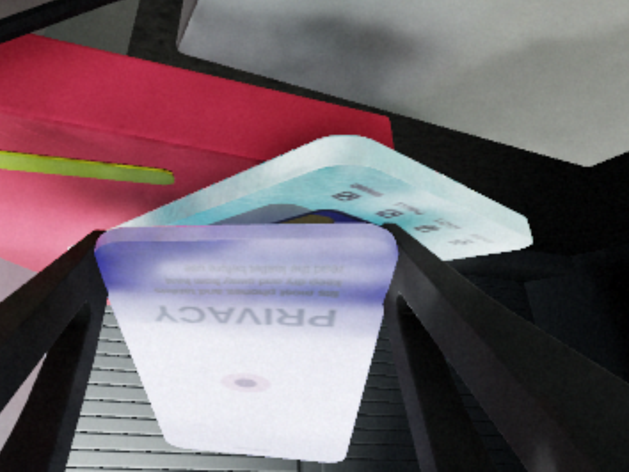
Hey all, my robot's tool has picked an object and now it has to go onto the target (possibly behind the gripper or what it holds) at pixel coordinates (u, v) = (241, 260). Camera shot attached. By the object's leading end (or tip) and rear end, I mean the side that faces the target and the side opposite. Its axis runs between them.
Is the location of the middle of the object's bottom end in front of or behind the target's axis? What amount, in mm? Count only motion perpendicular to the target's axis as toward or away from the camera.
Unclear from this view: probably between 8 mm behind and 20 mm behind. I'd look again from closer, or from another side.
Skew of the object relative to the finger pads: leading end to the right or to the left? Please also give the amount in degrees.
Unclear from this view: probably between 16° left and 17° right. A closer look or another angle would help.
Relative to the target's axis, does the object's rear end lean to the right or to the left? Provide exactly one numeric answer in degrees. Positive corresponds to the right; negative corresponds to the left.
0
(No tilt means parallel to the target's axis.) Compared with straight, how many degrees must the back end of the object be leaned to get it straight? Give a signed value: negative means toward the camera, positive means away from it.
+19°
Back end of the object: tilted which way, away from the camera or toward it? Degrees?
Toward the camera, 19°
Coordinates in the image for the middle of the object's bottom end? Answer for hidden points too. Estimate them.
(247, 368)
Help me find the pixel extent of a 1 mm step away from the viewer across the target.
0.6
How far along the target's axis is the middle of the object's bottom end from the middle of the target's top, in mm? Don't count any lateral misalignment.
28 mm
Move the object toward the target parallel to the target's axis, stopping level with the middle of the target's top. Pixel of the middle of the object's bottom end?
(251, 267)
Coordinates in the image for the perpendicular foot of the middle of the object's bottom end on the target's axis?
(236, 366)
